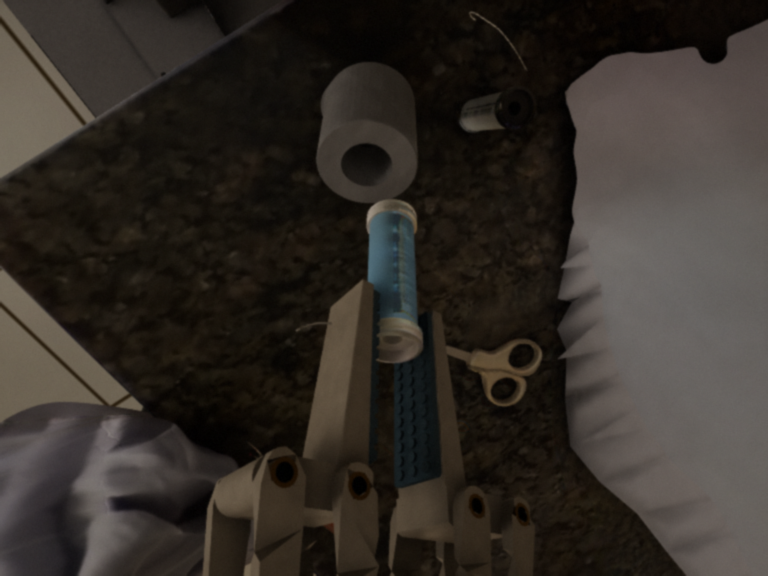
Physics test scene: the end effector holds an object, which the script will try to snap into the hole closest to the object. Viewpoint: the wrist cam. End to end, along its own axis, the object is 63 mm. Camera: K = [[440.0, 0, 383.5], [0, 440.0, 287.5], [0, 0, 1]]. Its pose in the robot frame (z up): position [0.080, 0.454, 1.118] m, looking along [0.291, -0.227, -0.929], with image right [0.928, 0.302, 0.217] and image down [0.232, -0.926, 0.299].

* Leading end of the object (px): [392, 217]
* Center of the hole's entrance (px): [367, 165]
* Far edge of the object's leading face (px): [390, 234]
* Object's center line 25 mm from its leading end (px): [392, 264]
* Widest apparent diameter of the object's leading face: 50 px
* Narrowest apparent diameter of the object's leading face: 36 px
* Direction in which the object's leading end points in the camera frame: [0.01, -0.80, 0.60]
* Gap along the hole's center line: 31 mm
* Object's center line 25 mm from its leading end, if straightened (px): [391, 264]
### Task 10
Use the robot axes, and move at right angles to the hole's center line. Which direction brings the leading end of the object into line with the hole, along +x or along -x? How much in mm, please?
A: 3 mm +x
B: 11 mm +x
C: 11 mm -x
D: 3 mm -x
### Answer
C
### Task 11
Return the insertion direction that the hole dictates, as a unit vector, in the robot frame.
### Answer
[0.00, 0.61, -0.79]
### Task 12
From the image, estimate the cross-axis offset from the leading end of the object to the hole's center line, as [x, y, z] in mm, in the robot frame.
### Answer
[-11.0, -2.1, -1.6]
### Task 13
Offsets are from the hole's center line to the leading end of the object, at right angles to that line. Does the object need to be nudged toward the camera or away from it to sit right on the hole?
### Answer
Toward it
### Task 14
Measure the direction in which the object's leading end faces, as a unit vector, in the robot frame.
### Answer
[0.00, 0.61, -0.80]
